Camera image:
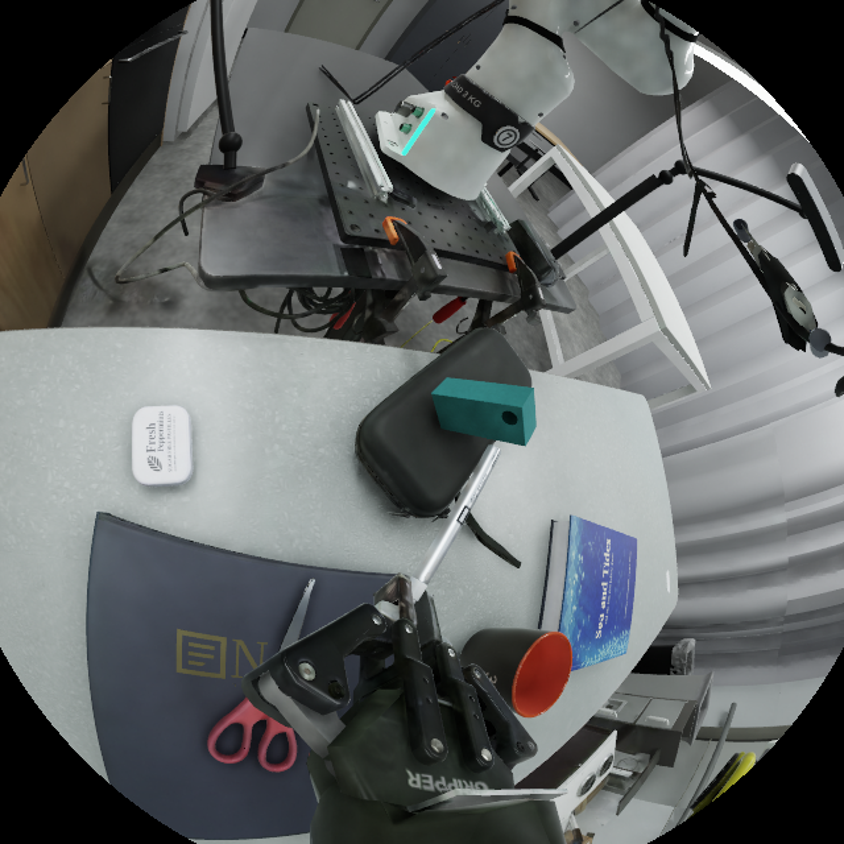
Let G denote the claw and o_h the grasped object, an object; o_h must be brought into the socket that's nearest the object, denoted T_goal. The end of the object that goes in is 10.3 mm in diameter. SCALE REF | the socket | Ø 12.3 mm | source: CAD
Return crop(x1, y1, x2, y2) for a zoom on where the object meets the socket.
crop(450, 380, 590, 520)
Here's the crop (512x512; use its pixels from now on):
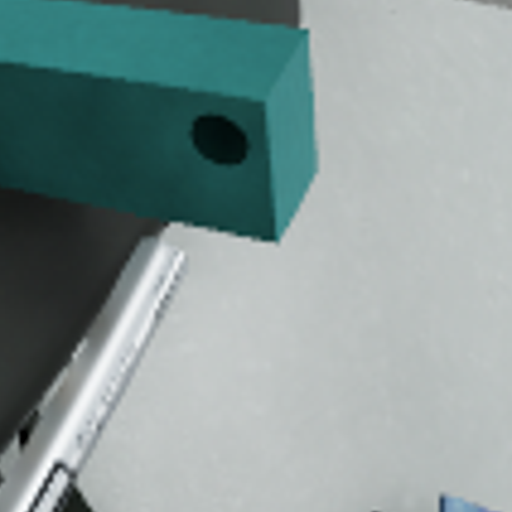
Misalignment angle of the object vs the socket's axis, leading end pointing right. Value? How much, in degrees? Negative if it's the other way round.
-5
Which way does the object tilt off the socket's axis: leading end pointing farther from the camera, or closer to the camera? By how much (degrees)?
8 degrees closer
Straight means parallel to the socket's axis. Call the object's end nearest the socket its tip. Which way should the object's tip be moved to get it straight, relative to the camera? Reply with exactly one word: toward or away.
away
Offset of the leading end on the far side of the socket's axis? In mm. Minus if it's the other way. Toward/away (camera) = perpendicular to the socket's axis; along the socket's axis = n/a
7.4
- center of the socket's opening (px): (219, 140)
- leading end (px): (164, 254)
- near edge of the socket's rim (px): (231, 120)
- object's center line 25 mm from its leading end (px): (106, 363)
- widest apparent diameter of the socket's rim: 63 px
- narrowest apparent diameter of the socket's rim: 46 px
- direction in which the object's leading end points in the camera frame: [0.51, -0.71, 0.49]
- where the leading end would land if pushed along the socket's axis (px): (217, 171)
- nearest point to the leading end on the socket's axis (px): (165, 223)
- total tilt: 9 degrees
